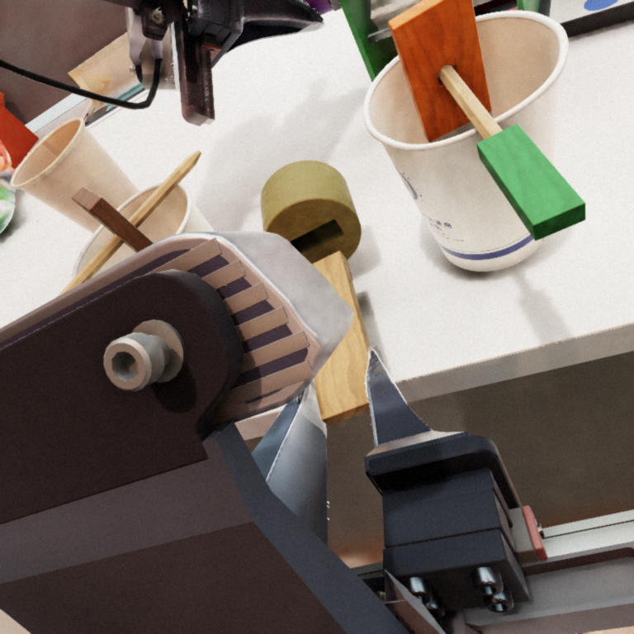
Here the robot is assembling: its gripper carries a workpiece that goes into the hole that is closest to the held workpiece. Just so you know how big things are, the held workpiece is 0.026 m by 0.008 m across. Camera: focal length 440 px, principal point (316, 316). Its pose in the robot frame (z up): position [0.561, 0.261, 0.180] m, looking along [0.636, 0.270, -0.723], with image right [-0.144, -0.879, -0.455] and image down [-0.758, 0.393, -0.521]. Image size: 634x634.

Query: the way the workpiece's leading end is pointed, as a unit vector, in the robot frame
[1.00, -0.01, 0.06]

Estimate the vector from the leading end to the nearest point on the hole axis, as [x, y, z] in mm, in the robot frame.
[0.0, -1.5, 6.1]

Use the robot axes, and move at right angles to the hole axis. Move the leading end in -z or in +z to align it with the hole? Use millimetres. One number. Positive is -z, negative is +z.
-6.1

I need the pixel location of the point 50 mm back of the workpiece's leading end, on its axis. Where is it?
(338, 349)

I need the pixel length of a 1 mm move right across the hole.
2.0

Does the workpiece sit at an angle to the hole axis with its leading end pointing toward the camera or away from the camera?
Toward

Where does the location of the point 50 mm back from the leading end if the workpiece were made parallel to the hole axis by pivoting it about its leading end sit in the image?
(337, 345)

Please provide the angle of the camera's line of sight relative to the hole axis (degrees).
41°

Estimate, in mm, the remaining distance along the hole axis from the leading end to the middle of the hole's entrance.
12.5 mm

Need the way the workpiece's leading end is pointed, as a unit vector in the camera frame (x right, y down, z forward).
[-0.16, -0.79, 0.59]

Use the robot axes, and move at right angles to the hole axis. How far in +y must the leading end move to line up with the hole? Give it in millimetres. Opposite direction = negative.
-1.5

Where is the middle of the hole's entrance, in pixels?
(313, 240)

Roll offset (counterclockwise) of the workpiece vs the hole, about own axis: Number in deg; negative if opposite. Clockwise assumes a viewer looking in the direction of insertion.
1

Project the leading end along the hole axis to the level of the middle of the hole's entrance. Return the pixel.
(316, 248)

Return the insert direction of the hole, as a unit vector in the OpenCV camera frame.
[-0.14, -0.76, 0.64]

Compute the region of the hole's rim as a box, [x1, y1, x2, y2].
[282, 218, 344, 259]

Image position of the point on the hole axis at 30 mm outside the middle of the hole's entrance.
(322, 281)

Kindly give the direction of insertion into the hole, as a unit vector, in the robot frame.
[1.00, 0.00, 0.00]

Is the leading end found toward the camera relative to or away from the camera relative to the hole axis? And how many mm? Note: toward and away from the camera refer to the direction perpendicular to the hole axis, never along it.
Away, 6.3 mm
